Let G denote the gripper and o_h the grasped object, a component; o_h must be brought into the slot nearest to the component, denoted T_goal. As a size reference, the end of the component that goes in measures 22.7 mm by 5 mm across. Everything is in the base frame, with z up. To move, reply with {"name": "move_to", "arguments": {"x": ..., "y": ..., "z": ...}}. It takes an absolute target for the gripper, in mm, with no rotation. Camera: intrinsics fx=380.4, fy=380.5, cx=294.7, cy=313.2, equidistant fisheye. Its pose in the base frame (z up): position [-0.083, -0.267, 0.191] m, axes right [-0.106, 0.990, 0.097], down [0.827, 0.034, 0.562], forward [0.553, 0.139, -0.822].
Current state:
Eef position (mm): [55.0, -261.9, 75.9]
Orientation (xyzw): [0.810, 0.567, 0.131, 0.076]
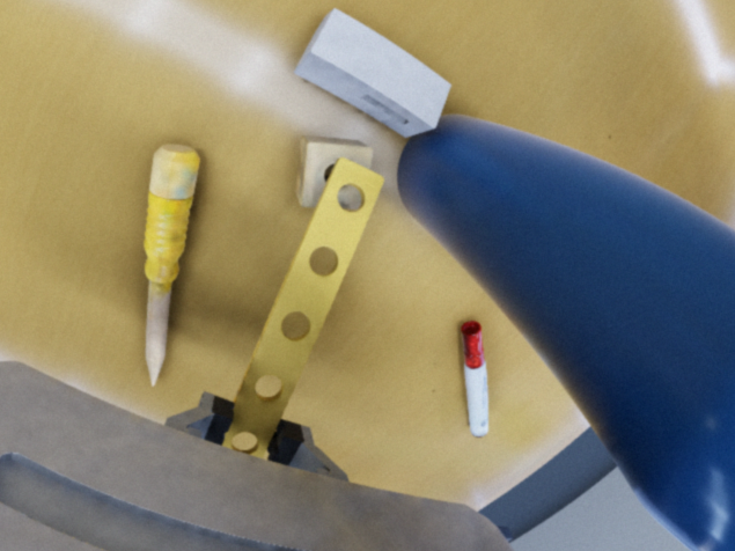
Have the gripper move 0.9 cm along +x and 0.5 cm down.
{"name": "move_to", "arguments": {"x": 64.0, "y": -261.9, "z": 70.9}}

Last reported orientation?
[0.810, 0.567, 0.131, 0.076]

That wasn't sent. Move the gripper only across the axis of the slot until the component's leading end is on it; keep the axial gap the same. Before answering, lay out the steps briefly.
Now at [55.0, -261.9, 75.9]
Move by [-3.0, -1.6, 5.3]
x: 55.0 - 3.0 = 52.0
y: -261.9 - 1.6 = -263.5
z: 75.9 + 5.3 = 81.2
So: {"name": "move_to", "arguments": {"x": 52.0, "y": -263.5, "z": 81.2}}
